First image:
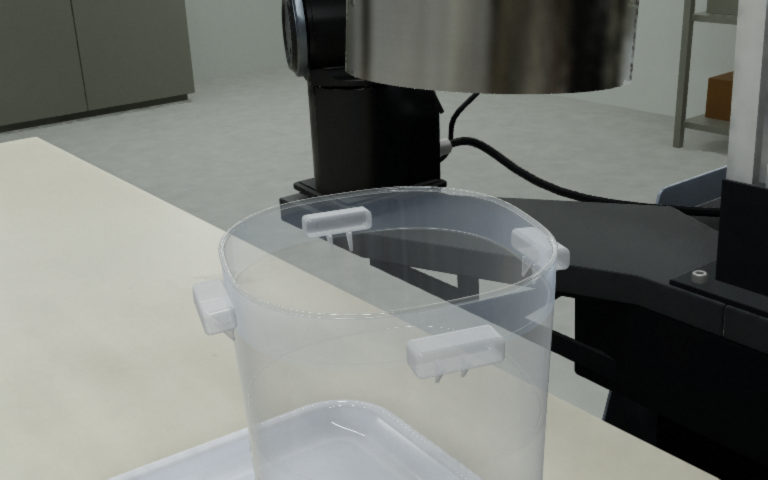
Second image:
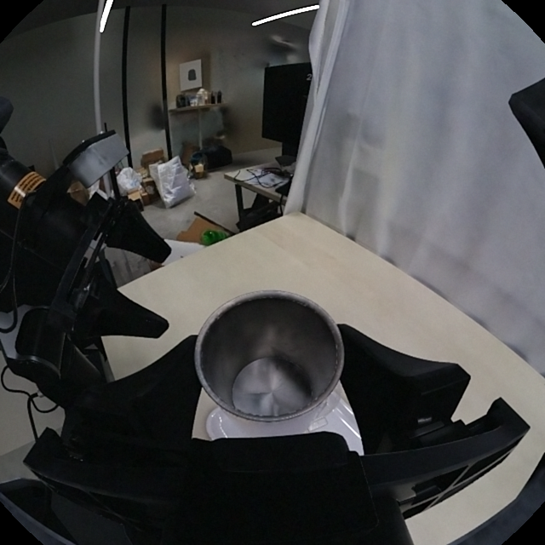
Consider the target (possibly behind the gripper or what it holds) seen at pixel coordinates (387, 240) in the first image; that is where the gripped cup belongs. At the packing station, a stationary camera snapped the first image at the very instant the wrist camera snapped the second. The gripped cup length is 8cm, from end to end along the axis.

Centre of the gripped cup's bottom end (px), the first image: (486, 71)
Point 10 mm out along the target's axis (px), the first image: (386, 199)
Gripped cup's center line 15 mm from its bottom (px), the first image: (489, 8)
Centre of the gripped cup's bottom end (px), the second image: (272, 397)
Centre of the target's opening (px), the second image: (298, 382)
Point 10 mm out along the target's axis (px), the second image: (300, 378)
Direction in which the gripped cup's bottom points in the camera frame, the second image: [0.02, 0.72, 0.69]
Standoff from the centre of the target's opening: 33.7 mm
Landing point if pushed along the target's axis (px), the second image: (271, 410)
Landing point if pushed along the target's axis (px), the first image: (485, 201)

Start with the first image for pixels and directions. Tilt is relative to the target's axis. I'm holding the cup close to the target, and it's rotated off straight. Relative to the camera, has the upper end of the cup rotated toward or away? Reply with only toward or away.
away

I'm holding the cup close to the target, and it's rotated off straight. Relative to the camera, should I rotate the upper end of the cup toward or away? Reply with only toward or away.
toward

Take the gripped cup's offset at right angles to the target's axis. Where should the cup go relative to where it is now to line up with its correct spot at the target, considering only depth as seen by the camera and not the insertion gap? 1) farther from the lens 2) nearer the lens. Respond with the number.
2

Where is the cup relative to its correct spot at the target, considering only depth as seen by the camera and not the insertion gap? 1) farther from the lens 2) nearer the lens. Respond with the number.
1

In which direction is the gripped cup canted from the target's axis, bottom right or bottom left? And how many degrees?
Left, 3°

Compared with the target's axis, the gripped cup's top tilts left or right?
Right
